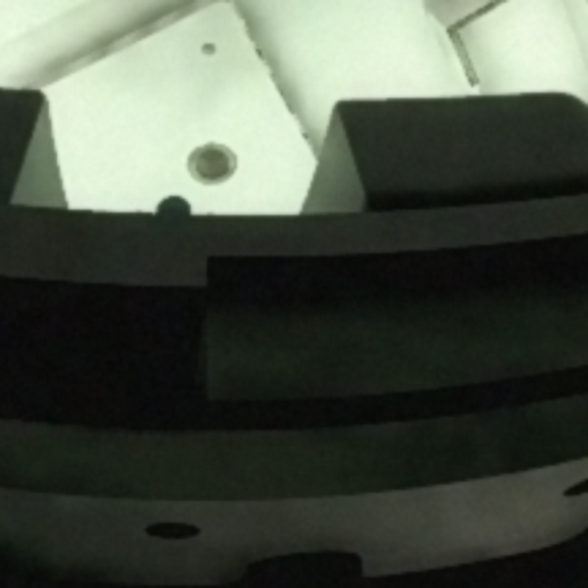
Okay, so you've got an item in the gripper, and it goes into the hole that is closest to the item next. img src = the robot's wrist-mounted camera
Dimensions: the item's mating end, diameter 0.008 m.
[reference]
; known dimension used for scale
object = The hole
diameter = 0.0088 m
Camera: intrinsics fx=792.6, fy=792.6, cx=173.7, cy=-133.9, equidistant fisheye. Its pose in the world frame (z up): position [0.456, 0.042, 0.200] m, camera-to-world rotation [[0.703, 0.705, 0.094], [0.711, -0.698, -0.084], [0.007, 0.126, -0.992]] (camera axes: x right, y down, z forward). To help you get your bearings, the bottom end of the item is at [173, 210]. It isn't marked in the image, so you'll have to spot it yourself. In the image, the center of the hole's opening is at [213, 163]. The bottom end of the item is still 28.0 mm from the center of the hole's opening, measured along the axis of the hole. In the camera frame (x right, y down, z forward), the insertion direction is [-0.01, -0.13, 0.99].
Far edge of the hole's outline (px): [213, 178]
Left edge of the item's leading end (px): [155, 211]
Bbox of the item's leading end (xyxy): [155, 194, 191, 226]
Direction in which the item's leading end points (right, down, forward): [0.00, 0.02, 1.00]
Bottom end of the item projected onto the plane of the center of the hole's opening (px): [173, 154]

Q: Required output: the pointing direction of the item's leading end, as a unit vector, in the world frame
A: [0.11, -0.09, -0.99]

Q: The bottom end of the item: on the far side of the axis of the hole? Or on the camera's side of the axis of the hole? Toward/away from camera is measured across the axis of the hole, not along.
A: Camera's side

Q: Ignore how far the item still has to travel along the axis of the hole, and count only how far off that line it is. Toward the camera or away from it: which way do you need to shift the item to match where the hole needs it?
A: Away

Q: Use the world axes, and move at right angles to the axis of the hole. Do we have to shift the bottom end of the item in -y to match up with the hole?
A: No

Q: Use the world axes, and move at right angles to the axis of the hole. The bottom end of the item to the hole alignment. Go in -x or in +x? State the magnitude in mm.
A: 9.4 mm +x

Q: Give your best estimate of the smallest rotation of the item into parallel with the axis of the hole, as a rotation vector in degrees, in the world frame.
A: [5, 6, 0]

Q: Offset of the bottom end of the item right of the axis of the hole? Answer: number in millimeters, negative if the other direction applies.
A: -10.2

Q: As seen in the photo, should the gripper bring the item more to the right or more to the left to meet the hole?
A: It should bring it more to the right.

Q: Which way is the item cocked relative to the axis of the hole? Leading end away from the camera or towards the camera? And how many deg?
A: Hard to tell from this view: probably between 24° towards and 20° away. I'd look again from closer, or from another side.

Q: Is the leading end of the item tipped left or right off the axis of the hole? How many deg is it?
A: Can't tell exactly from this view: somewhere between 20° left and 24° right. I'd look again from closer, or from another side.
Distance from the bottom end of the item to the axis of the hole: 10.8 mm
